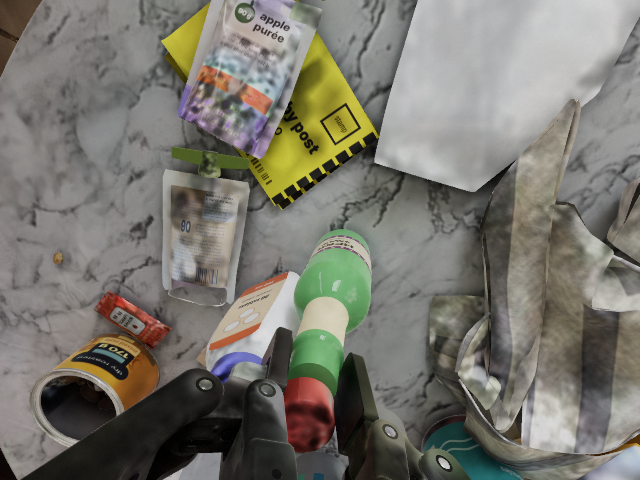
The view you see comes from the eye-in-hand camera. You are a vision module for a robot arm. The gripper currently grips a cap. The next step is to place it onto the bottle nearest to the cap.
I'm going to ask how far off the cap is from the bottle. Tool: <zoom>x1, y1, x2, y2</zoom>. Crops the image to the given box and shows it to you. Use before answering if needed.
<zoom>240, 340, 370, 470</zoom>
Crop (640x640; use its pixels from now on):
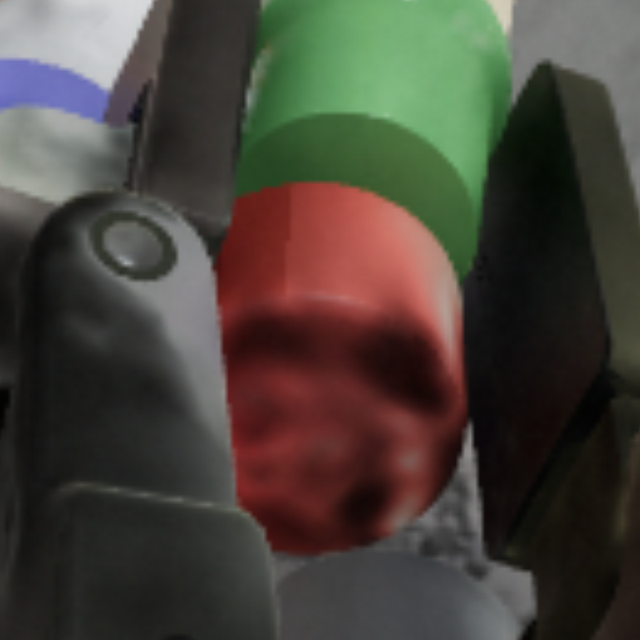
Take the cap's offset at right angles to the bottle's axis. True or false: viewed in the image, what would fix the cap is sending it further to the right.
True
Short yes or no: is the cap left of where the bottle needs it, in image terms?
Yes
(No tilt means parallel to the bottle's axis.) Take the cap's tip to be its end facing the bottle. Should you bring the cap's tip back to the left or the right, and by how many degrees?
The right, 4°
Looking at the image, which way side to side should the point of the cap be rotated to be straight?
Right
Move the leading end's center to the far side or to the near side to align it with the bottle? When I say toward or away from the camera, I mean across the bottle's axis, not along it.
near side
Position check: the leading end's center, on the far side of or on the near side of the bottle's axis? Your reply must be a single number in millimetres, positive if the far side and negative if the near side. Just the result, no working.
7.7
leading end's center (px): (312, 307)
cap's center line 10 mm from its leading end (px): (305, 402)
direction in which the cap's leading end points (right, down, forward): [0.01, -0.27, 0.96]
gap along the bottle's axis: 1.1 mm
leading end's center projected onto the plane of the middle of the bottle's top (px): (314, 298)
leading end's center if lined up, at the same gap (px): (347, 233)
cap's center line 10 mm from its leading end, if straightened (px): (295, 402)
